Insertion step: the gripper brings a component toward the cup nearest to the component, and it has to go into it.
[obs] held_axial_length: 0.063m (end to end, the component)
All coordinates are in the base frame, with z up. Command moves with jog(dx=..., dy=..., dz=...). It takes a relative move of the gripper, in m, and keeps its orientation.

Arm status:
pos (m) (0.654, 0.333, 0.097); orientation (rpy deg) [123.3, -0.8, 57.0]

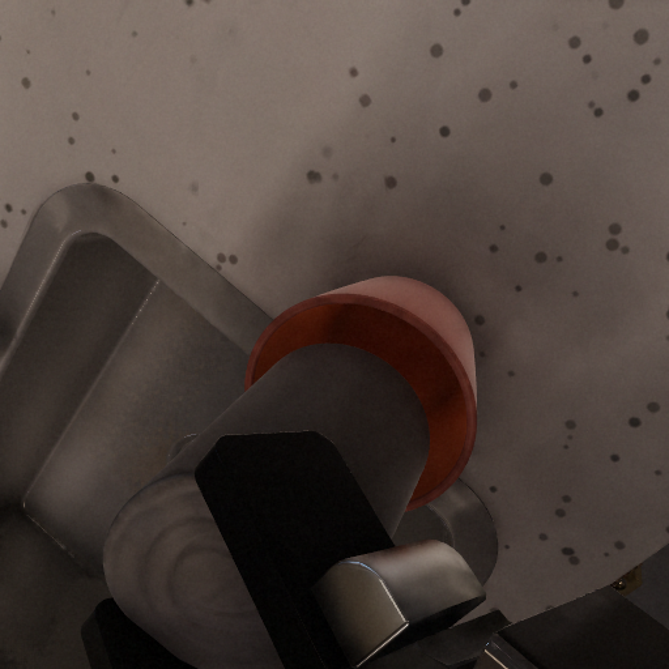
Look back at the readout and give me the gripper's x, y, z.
(0.654, 0.333, 0.097)
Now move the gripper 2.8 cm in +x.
jog(dx=0.028, dy=0.000, dz=0.000)
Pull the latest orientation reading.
[123.3, -0.8, 57.0]
